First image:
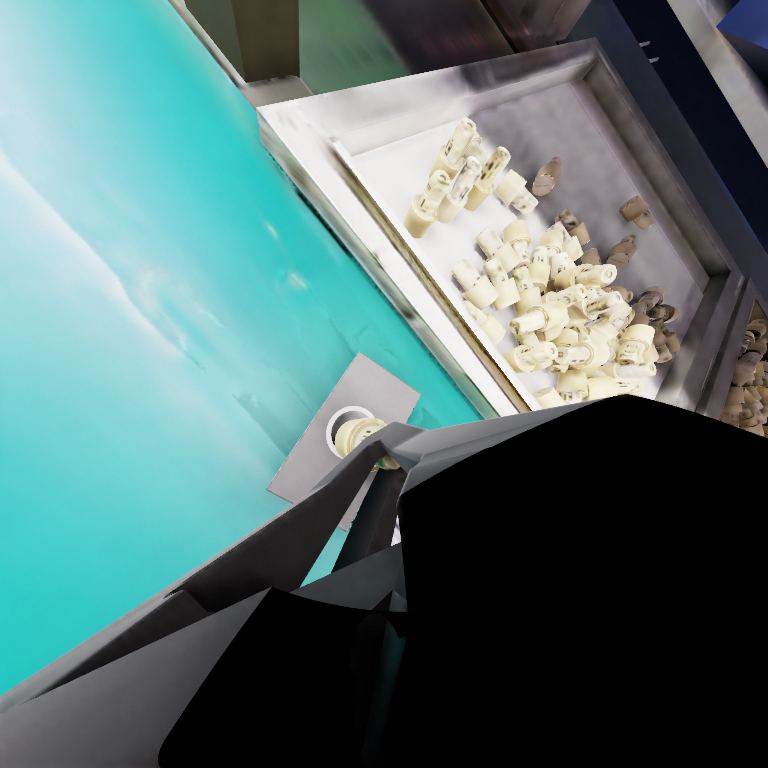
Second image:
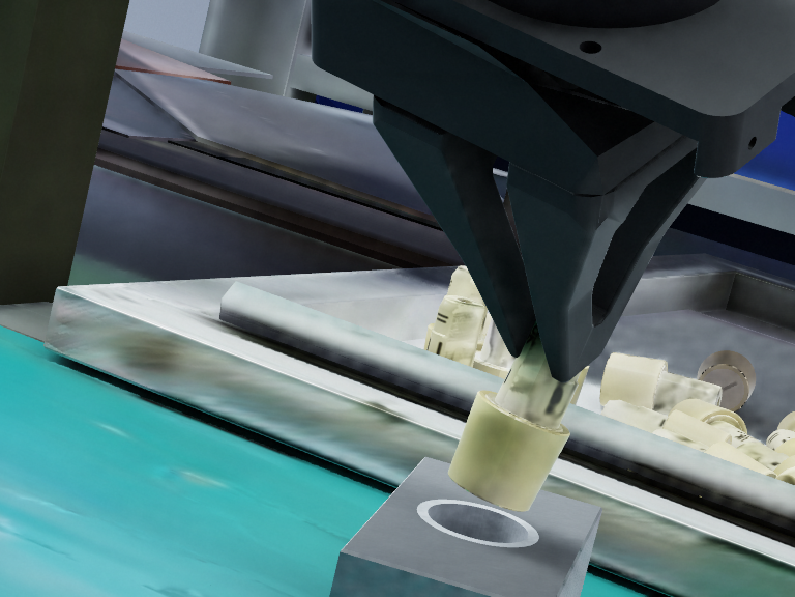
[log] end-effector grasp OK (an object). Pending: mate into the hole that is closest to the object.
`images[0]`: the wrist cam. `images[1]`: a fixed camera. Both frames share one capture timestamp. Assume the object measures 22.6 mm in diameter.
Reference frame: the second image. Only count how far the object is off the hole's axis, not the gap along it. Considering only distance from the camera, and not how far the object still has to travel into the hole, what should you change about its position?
Move it farther from the camera
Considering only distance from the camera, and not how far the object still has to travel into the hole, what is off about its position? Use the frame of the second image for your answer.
It is too close to the camera
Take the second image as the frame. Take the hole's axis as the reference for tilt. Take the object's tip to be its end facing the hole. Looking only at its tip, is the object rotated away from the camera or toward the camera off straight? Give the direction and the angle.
Toward the camera, 4.2°
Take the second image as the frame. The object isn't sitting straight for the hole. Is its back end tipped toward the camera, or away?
Away
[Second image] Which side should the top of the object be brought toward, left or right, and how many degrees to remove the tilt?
Left, 10.6°
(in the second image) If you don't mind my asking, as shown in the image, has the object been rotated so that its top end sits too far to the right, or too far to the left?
Its top end sits 10.6° too far to the right.
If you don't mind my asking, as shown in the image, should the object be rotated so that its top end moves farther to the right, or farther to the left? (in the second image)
Its top end should move 10.6° farther to the left.
